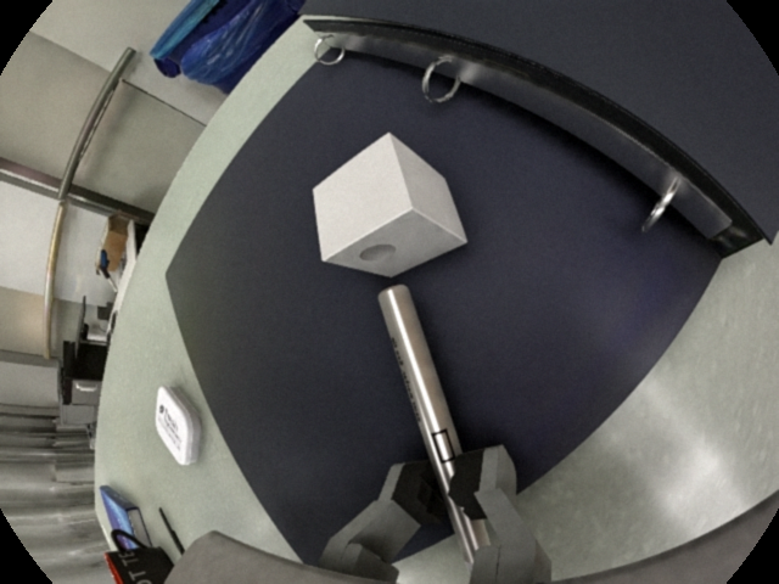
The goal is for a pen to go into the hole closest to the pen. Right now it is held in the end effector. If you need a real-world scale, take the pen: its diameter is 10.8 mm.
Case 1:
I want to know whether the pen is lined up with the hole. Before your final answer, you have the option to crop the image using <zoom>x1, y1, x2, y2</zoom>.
<zoom>290, 200, 480, 390</zoom>
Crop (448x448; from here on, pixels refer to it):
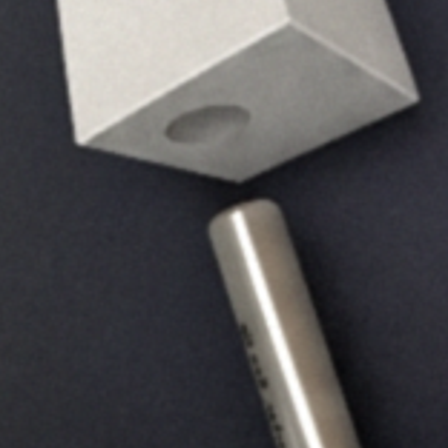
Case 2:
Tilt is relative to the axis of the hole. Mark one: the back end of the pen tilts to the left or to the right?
right
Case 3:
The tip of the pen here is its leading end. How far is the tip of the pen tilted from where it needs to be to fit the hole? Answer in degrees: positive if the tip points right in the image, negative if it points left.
-5.2°
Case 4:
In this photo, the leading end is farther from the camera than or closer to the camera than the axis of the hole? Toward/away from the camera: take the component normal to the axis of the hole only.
farther
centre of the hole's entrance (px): (208, 125)
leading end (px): (242, 213)
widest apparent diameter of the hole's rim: 88 px
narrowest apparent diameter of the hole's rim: 35 px
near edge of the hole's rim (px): (203, 107)
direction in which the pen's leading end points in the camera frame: [-0.30, -0.91, 0.28]
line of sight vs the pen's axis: 73.8°
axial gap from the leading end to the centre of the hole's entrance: 13.0 mm
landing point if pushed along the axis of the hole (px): (223, 133)
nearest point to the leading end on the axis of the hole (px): (226, 207)
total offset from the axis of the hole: 4.7 mm
